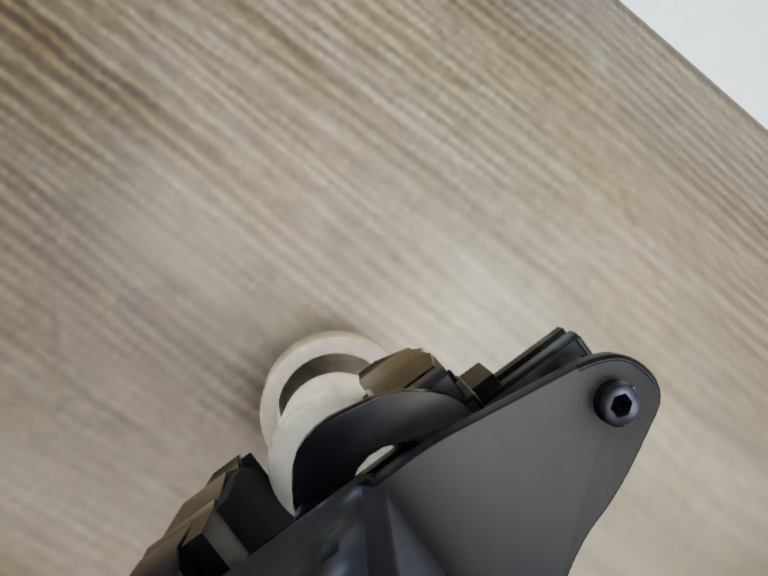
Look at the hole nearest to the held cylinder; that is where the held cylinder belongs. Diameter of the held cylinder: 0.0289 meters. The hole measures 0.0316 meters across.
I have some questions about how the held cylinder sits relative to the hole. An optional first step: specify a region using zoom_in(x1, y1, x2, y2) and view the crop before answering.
zoom_in(220, 320, 440, 540)
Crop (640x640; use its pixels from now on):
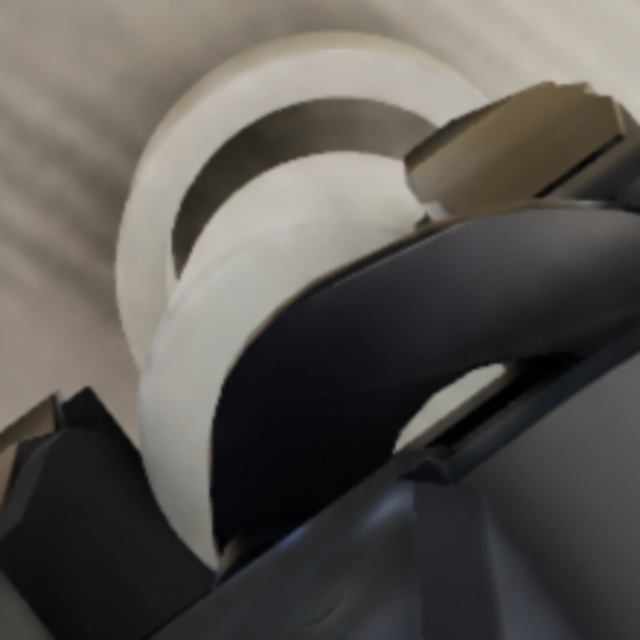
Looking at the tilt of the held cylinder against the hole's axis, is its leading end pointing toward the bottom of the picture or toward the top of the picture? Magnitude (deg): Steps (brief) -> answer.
Leading end at [344, 315]
10 mm back along its center line: [342, 345]
If it were straight, that would be at [351, 347]
The difference has a component of 1.5 px toward the top of the picture
At about 12.0 px/mm, that's 1.5 / 12.0 = 0.1 mm
Its tail end leans asin(0.1 / 10) = 1° that way, so its leading end points toward the bottom of the picture
Answer: 1° down
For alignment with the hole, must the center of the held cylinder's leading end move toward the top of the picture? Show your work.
Leading end at [344, 315], hole at [340, 269]
Gap along the axis ≈ 10.2 mm
Pushed straight in, it lands at [337, 287]
Its miss has a component of 18.3 px toward the bottom of the picture
Scale that way ≈ 10.71 px/mm
Offset = 18.3 / 10.71 = 1.7 mm
Answer: Yes
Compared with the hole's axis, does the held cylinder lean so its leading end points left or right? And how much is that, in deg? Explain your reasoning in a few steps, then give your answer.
Leading end at [344, 315]
10 mm back along its center line: [342, 345]
If it were straight, that would be at [351, 347]
The difference has a component of 9.4 px left
At about 12.17 px/mm, that's 9.4 / 12.17 = 0.8 mm
Its tail end leans asin(0.8 / 10) = 5° that way, so its leading end points right
Answer: 5° right
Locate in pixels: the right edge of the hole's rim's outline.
[513, 264]
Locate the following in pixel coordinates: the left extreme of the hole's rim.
[164, 274]
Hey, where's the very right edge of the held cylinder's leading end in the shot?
[509, 313]
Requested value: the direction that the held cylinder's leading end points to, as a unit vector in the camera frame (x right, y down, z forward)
[-0.05, -0.04, 1.00]
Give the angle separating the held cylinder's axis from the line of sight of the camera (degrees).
14
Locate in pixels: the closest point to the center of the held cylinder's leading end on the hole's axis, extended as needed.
[347, 296]
